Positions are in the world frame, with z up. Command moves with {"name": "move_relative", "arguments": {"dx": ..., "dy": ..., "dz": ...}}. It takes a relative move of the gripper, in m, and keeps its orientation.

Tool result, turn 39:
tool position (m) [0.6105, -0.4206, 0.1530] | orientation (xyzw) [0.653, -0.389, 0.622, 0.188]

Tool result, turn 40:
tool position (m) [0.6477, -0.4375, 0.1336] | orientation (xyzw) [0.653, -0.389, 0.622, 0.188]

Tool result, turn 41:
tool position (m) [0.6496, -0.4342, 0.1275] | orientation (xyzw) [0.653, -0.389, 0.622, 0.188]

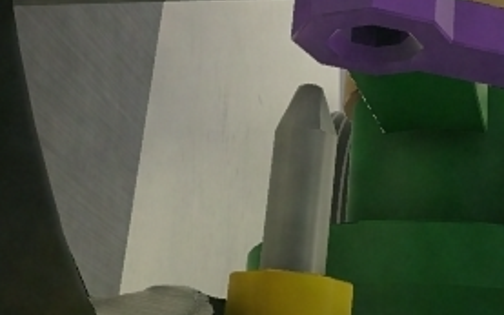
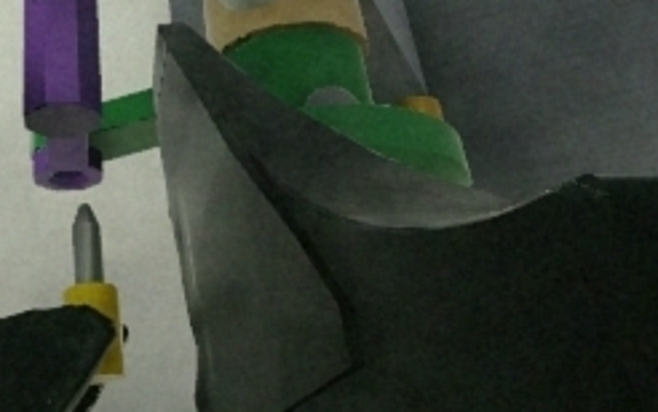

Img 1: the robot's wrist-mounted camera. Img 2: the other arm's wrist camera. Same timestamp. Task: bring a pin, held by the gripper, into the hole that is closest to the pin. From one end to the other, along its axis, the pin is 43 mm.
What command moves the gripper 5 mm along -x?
{"name": "move_relative", "arguments": {"dx": -0.0050, "dy": 0.0000, "dz": 0.0000}}
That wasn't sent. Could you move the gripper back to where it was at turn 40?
{"name": "move_relative", "arguments": {"dx": -0.0019, "dy": -0.0033, "dz": 0.0061}}
